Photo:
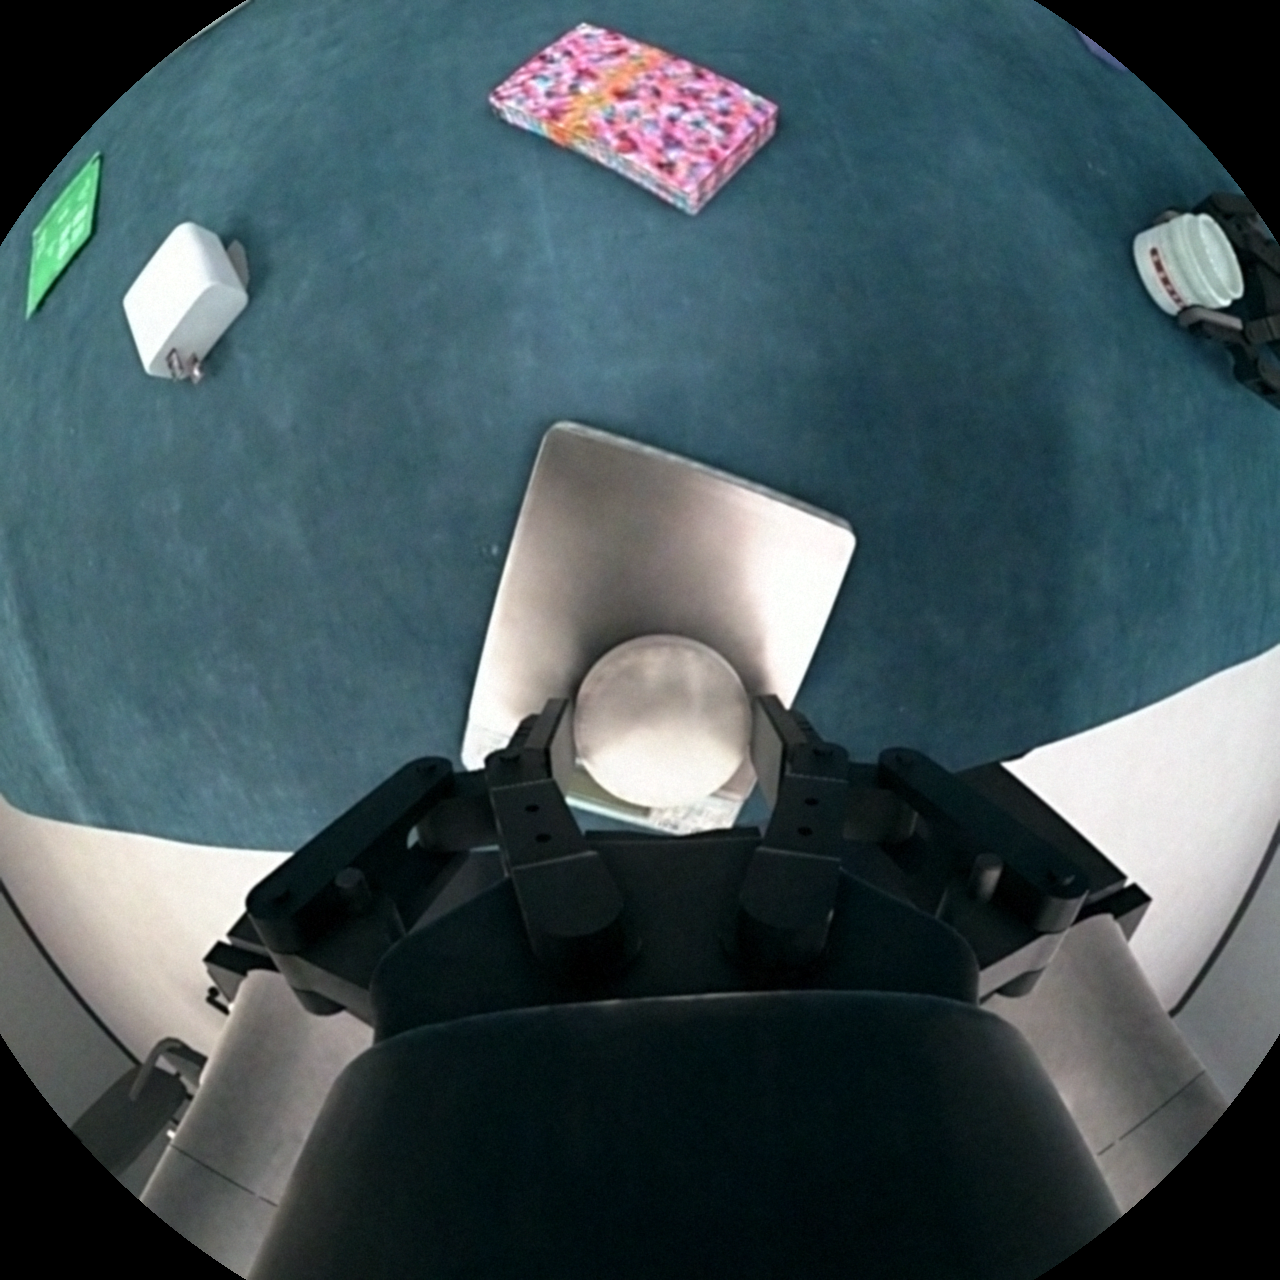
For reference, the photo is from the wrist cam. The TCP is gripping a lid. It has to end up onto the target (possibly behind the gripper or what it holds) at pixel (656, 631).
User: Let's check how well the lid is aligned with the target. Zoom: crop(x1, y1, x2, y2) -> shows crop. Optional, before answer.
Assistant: crop(180, 400, 970, 1190)
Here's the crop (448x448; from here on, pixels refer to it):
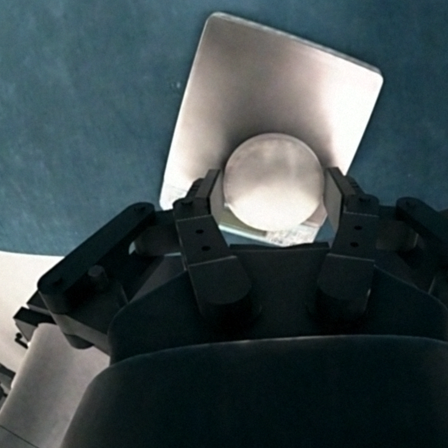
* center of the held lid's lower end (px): [273, 180]
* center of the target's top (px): [270, 131]
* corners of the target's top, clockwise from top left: [208, 12], [385, 75], [320, 230], [162, 183]
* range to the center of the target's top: 15.8 cm
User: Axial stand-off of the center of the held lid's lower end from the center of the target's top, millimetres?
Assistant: Can't tell exactly from nearly end-on: about 0 to 10 mm. A look from the side would help.
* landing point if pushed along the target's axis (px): [273, 179]
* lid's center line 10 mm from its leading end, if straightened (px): [274, 188]
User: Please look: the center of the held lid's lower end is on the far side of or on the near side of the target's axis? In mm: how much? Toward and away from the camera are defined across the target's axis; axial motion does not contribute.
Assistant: far side, 28.4 mm
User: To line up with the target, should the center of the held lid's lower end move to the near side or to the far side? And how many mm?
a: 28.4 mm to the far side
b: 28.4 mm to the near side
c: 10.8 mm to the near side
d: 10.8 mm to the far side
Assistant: b
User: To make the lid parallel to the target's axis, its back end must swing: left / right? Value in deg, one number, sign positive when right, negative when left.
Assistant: 0
